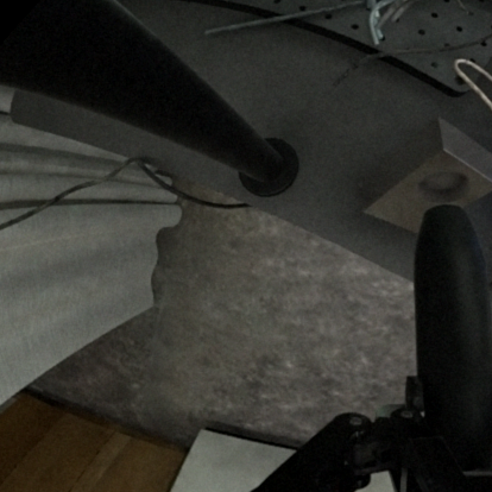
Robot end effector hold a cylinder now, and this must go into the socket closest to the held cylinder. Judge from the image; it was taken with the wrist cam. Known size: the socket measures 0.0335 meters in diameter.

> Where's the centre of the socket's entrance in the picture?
(443, 187)
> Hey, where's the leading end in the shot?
(444, 214)
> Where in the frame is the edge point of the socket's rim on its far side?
(445, 202)
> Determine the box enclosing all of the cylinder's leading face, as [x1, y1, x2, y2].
[422, 202, 467, 224]
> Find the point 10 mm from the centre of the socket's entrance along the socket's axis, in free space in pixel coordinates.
(445, 200)
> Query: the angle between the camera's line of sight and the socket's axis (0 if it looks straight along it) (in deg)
52°
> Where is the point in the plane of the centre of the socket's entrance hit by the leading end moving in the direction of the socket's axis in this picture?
(440, 179)
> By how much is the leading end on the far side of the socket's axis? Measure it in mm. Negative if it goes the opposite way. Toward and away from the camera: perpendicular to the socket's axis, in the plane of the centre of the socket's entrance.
-7.6
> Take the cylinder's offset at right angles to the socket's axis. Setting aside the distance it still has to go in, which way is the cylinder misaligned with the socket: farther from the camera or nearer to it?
Nearer
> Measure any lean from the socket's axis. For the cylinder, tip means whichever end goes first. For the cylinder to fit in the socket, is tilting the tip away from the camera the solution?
Yes
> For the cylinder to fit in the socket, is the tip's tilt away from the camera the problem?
No
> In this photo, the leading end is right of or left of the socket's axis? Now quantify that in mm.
left, 1.0 mm
